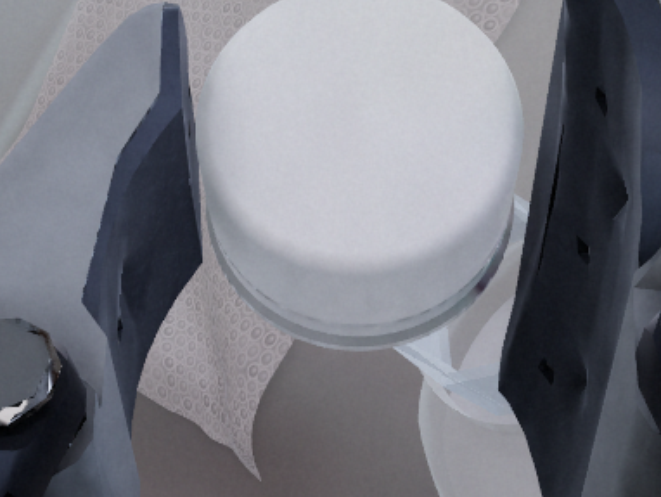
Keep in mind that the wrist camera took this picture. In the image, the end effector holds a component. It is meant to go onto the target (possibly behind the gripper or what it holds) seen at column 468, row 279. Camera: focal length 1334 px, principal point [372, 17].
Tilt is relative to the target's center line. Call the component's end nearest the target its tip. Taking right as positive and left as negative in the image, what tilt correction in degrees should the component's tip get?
26°
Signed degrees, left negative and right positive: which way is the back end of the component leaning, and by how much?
+26°
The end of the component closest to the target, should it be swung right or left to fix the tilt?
It should be swung right.
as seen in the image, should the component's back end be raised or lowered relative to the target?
it should be lowered.
